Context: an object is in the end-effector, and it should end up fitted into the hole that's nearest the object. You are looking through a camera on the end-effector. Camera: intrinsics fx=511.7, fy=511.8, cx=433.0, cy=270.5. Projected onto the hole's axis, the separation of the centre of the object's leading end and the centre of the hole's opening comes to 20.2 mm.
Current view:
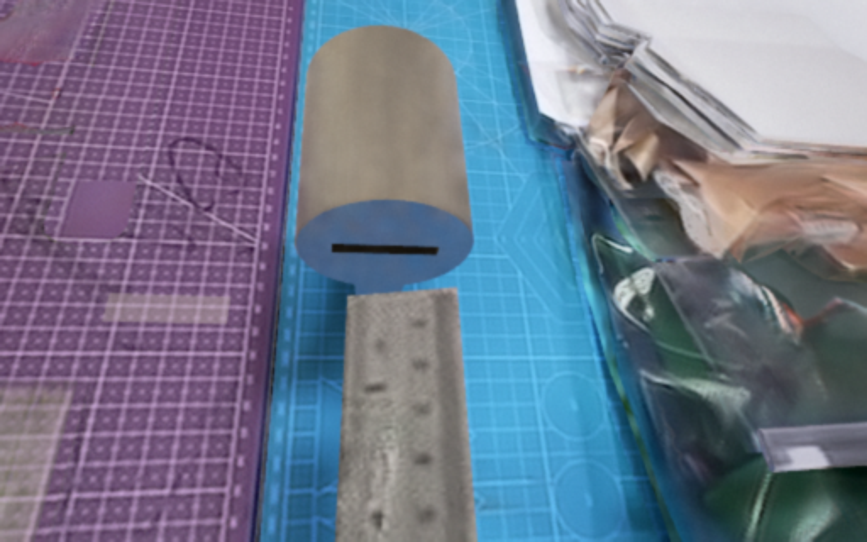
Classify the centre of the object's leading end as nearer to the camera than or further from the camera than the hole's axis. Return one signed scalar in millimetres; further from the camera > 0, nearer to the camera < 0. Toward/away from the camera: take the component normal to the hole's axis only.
-15
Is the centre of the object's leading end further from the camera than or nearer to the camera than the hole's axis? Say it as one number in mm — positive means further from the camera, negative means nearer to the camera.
-15
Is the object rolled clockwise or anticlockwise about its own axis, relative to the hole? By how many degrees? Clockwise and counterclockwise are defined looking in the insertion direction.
14° anticlockwise
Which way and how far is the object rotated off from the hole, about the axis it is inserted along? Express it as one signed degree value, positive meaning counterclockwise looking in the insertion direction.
+14°
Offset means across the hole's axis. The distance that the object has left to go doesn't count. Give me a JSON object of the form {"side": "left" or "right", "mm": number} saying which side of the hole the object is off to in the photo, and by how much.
{"side": "right", "mm": 4}
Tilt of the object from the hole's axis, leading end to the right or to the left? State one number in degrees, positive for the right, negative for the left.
1
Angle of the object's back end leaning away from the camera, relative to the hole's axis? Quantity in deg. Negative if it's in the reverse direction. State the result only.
-5
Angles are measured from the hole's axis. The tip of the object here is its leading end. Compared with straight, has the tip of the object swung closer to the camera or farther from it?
farther
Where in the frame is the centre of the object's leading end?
(402, 292)
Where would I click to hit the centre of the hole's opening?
(385, 249)
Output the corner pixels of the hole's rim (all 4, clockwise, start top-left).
(331, 243), (439, 246), (436, 255), (331, 252)
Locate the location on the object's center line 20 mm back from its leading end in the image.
(403, 373)
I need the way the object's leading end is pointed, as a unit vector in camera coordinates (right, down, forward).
[-0.04, -0.85, 0.53]
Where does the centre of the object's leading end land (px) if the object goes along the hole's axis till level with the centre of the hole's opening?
(399, 220)
